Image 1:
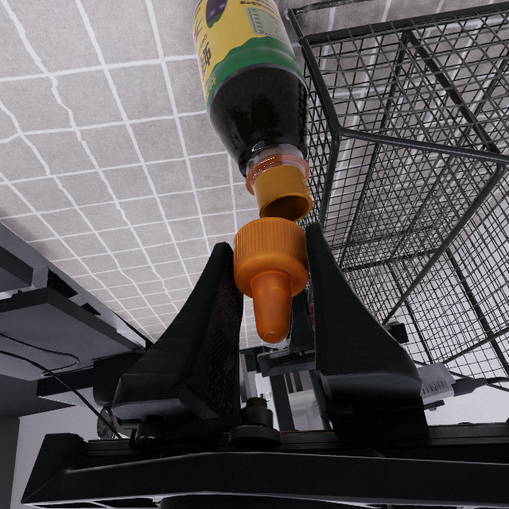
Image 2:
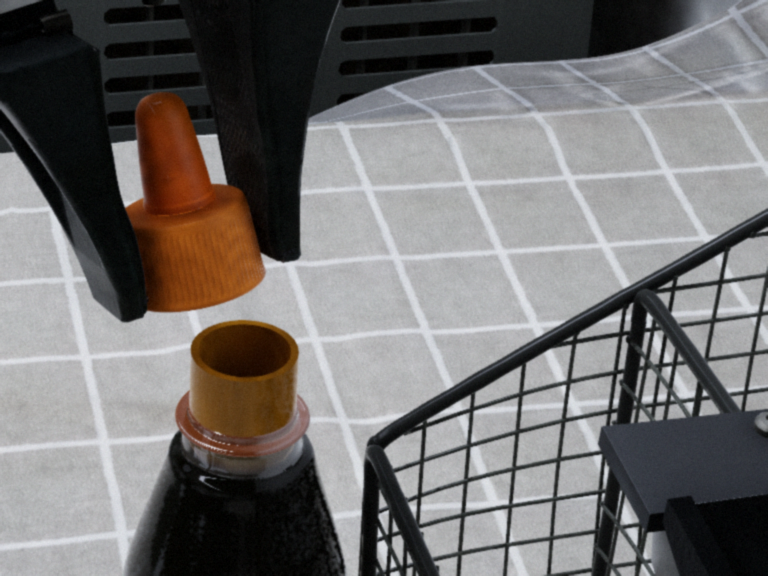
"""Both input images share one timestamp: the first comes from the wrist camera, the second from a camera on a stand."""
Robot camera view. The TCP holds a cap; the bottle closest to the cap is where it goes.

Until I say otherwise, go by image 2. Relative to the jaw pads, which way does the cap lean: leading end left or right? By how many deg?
Left, 2.6°
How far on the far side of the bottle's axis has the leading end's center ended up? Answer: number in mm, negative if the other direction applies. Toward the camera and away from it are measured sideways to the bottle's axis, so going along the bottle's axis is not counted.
-0.2
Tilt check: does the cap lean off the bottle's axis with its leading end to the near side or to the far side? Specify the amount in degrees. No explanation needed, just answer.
Near side, 13.4°
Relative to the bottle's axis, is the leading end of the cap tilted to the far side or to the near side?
Near side
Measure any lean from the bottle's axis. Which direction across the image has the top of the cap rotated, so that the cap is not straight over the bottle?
Left
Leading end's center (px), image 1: (270, 244)
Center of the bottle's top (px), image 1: (286, 210)
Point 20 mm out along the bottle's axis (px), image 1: (296, 247)
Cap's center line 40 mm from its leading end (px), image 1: (273, 324)
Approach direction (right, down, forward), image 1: [-0.18, -0.87, 0.47]
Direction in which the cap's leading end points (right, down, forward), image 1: [0.00, -0.73, 0.69]
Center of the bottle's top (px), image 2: (244, 350)
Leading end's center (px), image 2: (197, 286)
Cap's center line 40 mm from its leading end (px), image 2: (163, 119)
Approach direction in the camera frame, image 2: [-0.06, 0.84, 0.55]
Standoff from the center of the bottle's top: 17.5 mm
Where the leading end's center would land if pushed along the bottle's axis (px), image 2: (196, 349)
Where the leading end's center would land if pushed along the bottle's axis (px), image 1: (262, 211)
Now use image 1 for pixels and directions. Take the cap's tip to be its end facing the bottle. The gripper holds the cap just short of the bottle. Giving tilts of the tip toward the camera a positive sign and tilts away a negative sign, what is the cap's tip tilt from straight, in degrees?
-16.9°
